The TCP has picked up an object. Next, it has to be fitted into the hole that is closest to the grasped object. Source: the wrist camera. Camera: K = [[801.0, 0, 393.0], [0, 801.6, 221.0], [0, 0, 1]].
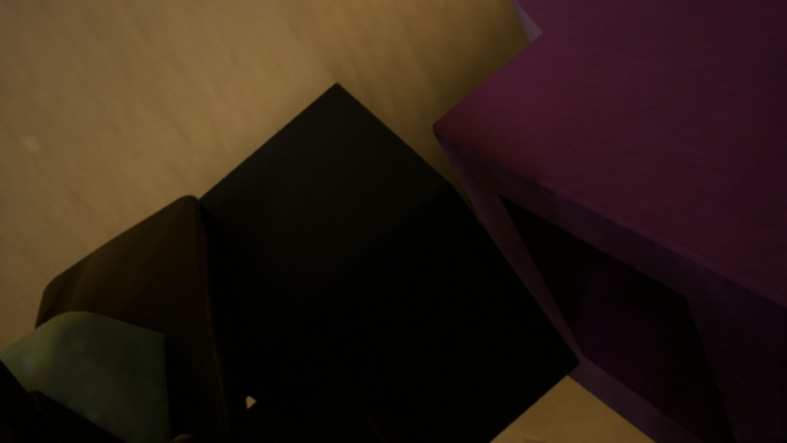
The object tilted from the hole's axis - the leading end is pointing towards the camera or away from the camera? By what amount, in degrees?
towards, 9 deg

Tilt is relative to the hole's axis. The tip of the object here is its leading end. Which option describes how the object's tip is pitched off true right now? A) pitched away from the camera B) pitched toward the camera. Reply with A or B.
B

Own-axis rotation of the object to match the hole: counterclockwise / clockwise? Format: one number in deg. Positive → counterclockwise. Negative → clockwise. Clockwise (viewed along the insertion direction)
1

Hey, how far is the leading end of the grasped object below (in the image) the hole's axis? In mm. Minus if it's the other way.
-23.9

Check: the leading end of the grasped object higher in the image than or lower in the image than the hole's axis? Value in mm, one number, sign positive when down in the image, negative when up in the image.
-23.9

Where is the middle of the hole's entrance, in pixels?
[621, 331]

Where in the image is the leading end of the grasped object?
[460, 220]

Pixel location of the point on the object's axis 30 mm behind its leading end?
[277, 380]

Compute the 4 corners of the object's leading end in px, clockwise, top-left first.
[337, 81], [454, 179], [585, 363], [463, 246]

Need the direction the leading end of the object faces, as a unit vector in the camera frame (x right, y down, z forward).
[0.75, -0.66, 0.03]

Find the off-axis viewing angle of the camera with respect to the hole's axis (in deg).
73 deg

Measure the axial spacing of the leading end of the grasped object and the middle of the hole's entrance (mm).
7.8 mm

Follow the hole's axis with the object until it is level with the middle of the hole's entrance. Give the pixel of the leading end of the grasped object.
[505, 181]
